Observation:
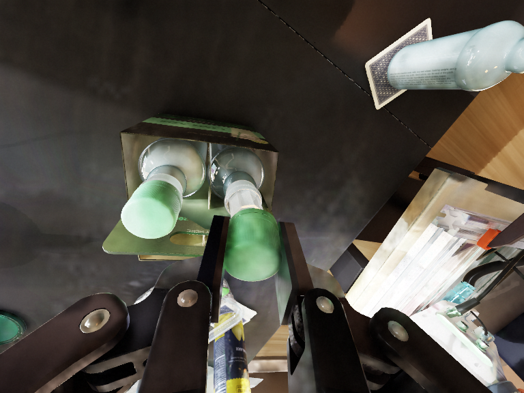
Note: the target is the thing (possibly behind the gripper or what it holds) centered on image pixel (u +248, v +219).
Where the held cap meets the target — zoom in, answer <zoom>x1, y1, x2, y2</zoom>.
<zoom>190, 150, 310, 270</zoom>
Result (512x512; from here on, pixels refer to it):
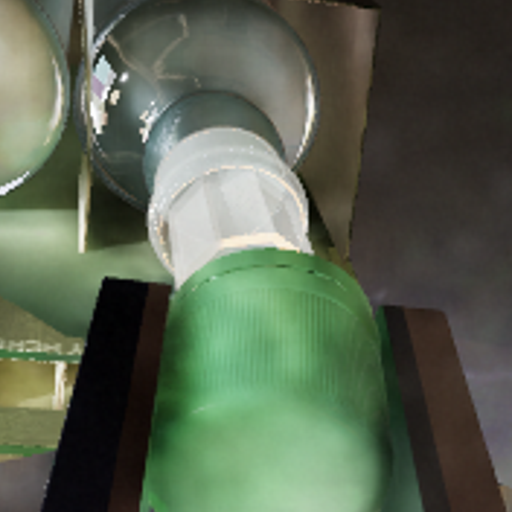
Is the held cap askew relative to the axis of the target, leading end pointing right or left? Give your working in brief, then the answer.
Leading end at [270, 330]
20 mm back along its center line: [269, 466]
If it were straight, that would be at [304, 451]
The difference has a component of 38.4 px left
At about 10.16 px/mm, that's 38.4 / 10.16 = 3.8 mm
Its rear end leans asin(3.8 / 20) = 11° that way, so its leading end points right
Final answer: Right
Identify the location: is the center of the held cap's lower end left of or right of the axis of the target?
Right
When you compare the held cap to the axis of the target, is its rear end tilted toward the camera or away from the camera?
Away
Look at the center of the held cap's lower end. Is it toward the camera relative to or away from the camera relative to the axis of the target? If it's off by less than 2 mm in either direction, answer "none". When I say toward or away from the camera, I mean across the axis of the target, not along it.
Toward
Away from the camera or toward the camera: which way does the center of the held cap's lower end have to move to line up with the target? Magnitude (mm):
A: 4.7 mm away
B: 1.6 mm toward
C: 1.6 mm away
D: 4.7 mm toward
A
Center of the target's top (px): [249, 295]
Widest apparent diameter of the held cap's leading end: 208 px
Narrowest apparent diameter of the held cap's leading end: 156 px
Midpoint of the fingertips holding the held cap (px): [266, 357]
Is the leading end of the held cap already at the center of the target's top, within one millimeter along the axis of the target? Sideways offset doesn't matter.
No
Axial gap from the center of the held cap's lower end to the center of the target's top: 14.4 mm
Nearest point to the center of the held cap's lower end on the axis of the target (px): [266, 362]
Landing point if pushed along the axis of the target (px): [252, 265]
